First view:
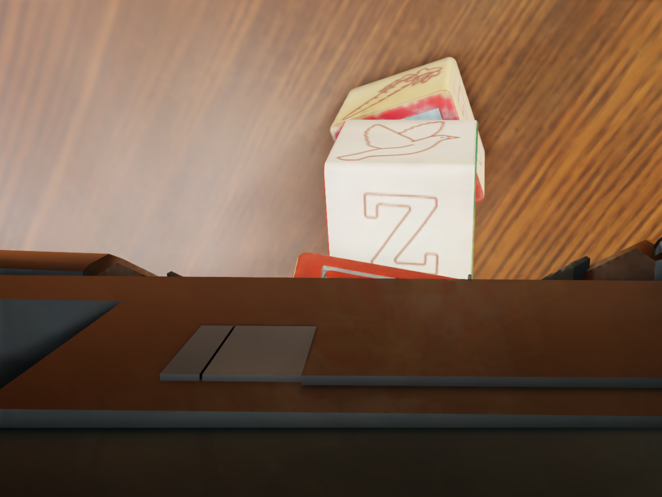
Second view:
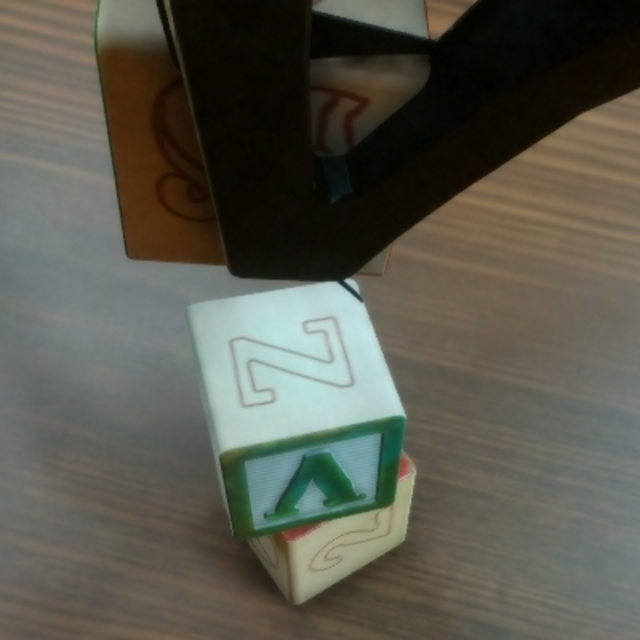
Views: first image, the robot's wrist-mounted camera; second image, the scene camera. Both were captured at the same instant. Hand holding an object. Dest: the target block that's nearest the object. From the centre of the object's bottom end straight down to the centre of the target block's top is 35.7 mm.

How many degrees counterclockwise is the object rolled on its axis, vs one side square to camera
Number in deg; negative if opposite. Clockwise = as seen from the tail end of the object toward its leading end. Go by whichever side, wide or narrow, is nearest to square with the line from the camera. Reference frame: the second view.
2
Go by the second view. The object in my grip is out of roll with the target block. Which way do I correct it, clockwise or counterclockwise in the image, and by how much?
Counterclockwise, by 12°.
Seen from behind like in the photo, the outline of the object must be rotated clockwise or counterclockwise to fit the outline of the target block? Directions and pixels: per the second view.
counterclockwise
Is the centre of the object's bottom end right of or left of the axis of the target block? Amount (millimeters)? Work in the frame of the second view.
3 mm left
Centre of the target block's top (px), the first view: [398, 233]
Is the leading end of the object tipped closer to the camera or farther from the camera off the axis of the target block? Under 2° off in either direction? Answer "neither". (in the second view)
Farther
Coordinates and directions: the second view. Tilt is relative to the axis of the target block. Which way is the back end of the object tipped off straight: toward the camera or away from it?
The back end is tipped toward the camera.
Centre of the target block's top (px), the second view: [292, 357]
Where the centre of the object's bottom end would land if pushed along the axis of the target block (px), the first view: [397, 245]
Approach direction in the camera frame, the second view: [-0.11, 0.54, 0.84]
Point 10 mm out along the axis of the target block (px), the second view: [290, 315]
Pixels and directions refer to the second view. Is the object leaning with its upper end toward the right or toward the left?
Its upper end is leaning toward the right.
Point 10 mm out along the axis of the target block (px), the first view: [393, 256]
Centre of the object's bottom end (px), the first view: [375, 345]
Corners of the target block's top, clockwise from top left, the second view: [183, 302], [355, 275], [407, 415], [218, 453]
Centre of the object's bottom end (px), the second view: [260, 179]
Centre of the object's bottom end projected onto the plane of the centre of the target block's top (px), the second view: [273, 358]
